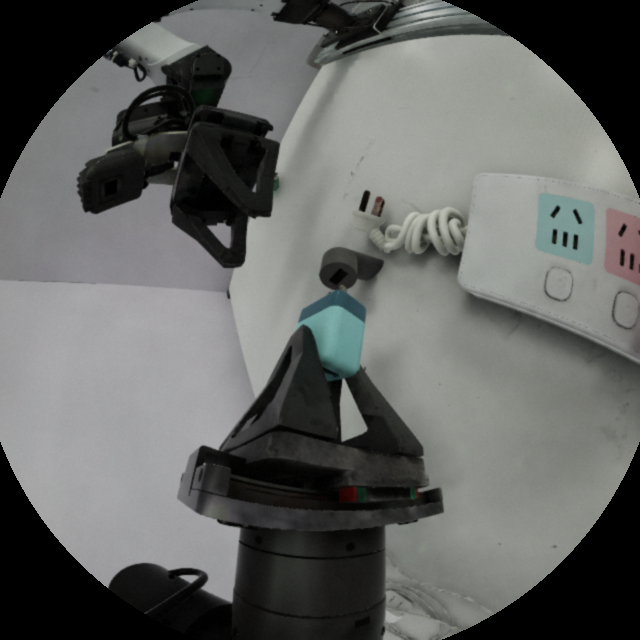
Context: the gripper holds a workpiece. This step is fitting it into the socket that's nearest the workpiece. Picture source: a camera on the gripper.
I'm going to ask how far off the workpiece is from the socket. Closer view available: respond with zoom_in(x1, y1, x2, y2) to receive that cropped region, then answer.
zoom_in(290, 210, 430, 350)
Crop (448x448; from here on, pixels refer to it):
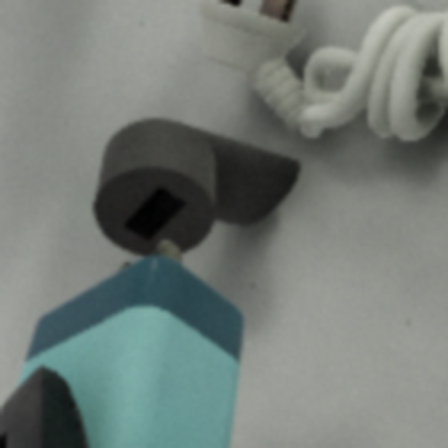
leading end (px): (150, 256)
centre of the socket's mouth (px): (154, 214)
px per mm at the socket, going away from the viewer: 3.0
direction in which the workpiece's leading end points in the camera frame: [0.20, -0.83, 0.52]
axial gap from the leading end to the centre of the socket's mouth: 25.0 mm
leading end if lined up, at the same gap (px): (147, 287)
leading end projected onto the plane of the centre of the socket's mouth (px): (157, 184)

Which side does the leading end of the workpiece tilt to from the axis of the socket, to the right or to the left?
right

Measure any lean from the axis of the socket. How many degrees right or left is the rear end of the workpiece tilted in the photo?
5° left.

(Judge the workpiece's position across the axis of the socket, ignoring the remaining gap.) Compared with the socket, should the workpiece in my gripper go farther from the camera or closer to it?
It should go farther from the camera.

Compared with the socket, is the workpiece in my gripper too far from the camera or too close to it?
It's too close to the camera.

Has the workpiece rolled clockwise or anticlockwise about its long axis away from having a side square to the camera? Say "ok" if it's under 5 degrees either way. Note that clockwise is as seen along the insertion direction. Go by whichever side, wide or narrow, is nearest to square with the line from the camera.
clockwise

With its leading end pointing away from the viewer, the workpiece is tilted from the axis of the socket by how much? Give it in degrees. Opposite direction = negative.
-6

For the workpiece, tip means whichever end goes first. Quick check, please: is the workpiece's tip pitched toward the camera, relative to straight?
Yes
